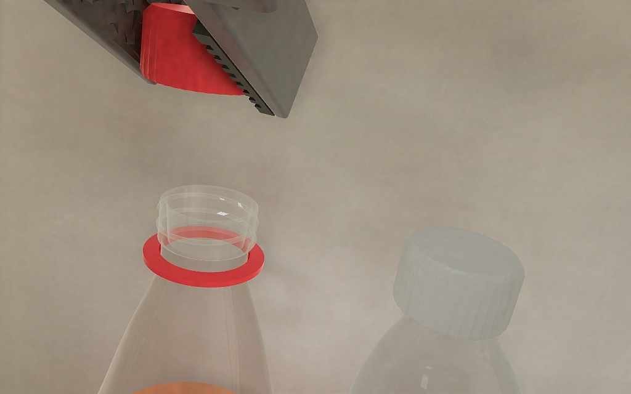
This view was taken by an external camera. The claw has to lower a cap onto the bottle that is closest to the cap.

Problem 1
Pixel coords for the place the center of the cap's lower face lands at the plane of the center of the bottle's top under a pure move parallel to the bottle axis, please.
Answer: x=193, y=194

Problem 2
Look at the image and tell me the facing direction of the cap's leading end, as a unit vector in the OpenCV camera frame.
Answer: [-0.16, 0.93, 0.34]

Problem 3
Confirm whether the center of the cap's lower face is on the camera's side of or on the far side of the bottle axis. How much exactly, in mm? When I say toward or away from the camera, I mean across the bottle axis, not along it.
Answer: 4.3 mm to the far side

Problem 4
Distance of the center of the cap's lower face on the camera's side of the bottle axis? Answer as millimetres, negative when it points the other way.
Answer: -4.3

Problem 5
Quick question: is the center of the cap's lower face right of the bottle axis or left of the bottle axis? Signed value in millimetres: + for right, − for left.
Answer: -4.5

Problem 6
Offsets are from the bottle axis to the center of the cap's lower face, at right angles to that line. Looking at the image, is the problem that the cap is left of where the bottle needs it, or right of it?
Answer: It's left of it.

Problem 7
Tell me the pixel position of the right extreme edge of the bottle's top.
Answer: x=258, y=207

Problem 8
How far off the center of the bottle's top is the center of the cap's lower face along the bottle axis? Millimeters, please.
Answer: 30.3 mm

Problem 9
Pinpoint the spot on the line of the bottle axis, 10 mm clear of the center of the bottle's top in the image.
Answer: x=214, y=166

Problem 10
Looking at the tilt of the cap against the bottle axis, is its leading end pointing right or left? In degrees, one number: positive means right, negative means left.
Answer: 0

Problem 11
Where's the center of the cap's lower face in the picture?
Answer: x=204, y=81

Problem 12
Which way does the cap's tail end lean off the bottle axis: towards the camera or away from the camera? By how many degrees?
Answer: 1 degree away

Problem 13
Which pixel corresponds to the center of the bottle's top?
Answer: x=210, y=202
